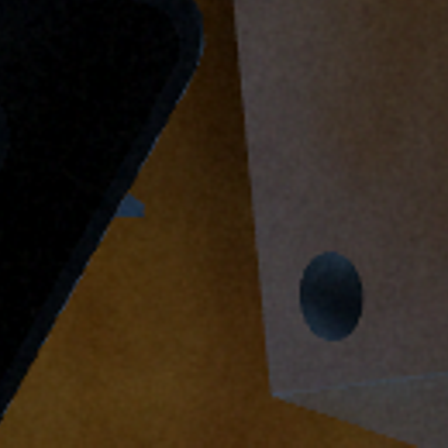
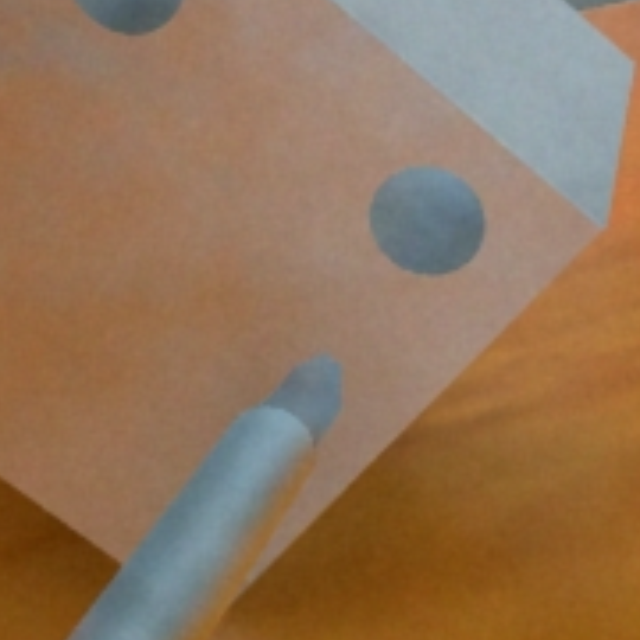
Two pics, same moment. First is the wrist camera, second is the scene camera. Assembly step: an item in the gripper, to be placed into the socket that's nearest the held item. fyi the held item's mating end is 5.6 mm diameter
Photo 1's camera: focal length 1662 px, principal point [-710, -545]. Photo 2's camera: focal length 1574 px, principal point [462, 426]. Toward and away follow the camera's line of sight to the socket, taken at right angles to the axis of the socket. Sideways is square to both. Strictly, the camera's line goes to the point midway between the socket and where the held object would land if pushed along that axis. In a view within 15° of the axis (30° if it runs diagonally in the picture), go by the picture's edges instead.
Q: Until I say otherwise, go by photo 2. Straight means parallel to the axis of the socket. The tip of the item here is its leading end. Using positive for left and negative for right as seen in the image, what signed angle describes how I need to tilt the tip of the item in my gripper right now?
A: 5°
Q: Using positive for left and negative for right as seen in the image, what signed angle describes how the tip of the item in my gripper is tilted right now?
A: -5°
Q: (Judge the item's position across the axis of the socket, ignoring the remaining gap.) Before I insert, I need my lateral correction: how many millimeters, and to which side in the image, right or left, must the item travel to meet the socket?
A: 2 mm, right
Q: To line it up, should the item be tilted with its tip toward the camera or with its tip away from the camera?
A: Tilt it 4° with its tip toward the camera.
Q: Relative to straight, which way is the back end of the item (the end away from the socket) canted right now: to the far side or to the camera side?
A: Camera side
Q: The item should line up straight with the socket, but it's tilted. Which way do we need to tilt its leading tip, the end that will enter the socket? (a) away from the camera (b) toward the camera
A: b
